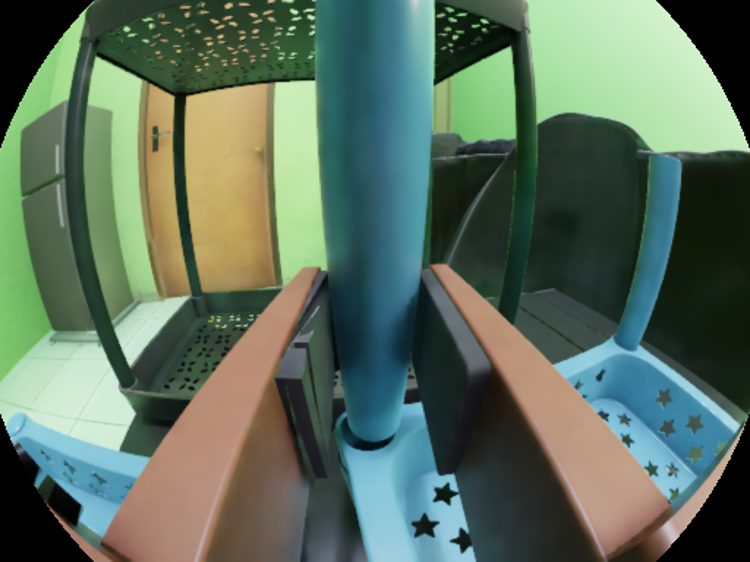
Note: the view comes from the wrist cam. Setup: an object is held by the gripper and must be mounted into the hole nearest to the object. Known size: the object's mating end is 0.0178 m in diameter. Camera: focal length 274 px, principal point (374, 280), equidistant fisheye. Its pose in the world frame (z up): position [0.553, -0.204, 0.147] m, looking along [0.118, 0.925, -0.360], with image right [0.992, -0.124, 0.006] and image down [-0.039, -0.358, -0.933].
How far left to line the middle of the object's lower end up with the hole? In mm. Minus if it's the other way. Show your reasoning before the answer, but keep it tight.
Leading end at (374, 421), hole at (367, 428)
Gap along the axis ≈ 3.7 mm
Pushed straight in, it lands at (374, 427)
Its miss has a component of 6.1 px right
Scale that way ≈ 2.88 px/mm
Offset = 6.1 / 2.88 = 2.1 mm
Final answer: 2.1
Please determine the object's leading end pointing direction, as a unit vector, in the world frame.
[0.02, 0.13, -0.99]
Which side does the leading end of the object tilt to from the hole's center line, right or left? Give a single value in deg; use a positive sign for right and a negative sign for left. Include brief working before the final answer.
Leading end at (374, 421)
50 mm back along its center line: (374, 297)
If it were straight, that would be at (375, 284)
The difference has a component of 1.4 px left
At about 4.31 px/mm, that's 1.4 / 4.31 = 0.3 mm
Its rear end leans asin(0.3 / 50) = 0° that way
Final answer: 0
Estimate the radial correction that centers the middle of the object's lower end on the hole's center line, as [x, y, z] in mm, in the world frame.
[-2.1, -0.1, 0.0]
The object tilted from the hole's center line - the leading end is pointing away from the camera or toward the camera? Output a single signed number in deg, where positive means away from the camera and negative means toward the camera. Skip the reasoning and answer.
8
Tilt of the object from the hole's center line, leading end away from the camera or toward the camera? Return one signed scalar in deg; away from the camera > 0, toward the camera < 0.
8
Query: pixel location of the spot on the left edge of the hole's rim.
(339, 427)
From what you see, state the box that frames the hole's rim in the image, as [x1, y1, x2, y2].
[340, 408, 395, 450]
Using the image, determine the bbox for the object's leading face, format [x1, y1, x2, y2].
[348, 401, 399, 443]
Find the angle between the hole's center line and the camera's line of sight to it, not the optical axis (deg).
38°
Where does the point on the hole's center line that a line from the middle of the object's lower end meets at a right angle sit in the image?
(367, 421)
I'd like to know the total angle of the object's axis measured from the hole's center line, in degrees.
8°
